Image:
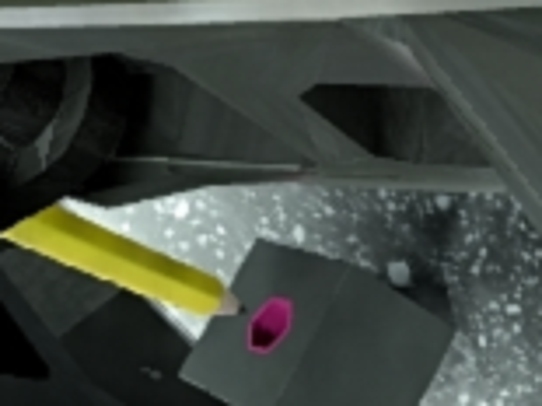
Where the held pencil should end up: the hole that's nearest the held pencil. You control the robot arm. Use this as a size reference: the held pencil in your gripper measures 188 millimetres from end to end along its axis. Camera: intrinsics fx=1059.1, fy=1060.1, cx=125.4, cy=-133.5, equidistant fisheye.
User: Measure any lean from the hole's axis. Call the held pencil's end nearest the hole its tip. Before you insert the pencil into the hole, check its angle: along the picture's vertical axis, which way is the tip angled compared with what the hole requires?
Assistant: Up
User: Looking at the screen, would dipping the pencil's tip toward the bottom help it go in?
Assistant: Yes
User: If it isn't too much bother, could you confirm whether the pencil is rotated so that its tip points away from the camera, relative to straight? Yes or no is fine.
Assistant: Yes
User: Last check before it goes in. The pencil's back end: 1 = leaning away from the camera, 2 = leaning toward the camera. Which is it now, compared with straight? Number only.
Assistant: 2
